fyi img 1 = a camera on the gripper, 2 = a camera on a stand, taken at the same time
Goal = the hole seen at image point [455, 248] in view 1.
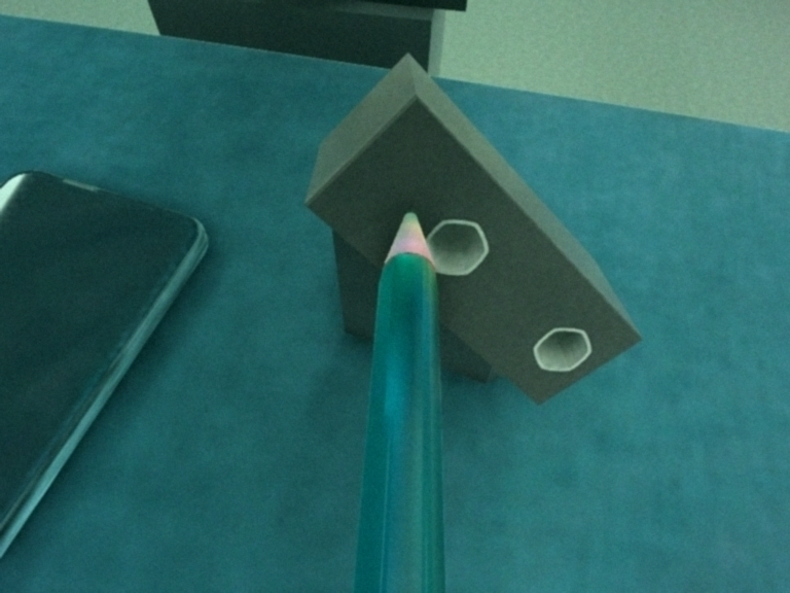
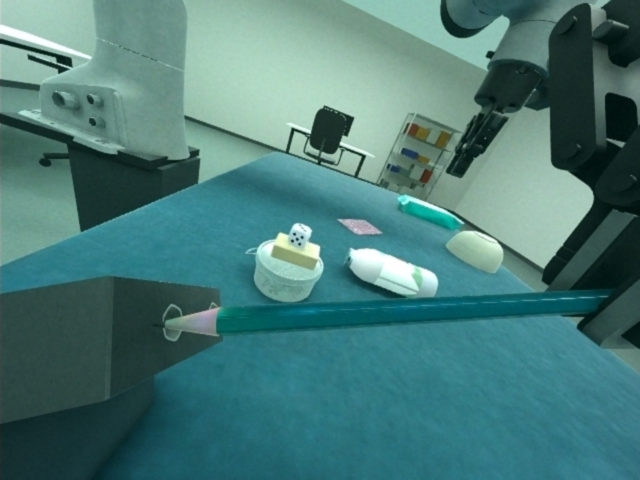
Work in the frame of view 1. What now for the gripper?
Tilt the held object's tail end 5° to the right and 8° toward the viewer, pivoting on its leading end. Move the held object 0.57 cm to the right and 0.91 cm away from the viewer. Then guide it straight in.
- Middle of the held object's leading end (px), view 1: (410, 206)
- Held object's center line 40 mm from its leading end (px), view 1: (403, 436)
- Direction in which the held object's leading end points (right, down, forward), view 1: [0.04, -0.68, 0.74]
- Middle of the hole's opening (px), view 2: (173, 322)
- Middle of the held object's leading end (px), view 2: (153, 324)
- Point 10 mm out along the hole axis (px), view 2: (209, 315)
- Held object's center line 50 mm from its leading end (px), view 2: (352, 314)
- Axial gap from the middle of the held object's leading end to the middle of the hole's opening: 0.12 cm
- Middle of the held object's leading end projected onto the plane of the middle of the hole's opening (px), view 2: (148, 325)
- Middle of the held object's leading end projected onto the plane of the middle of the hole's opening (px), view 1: (410, 203)
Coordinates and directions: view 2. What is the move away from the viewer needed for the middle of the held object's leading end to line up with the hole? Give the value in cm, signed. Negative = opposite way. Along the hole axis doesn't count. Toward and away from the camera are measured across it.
1.07
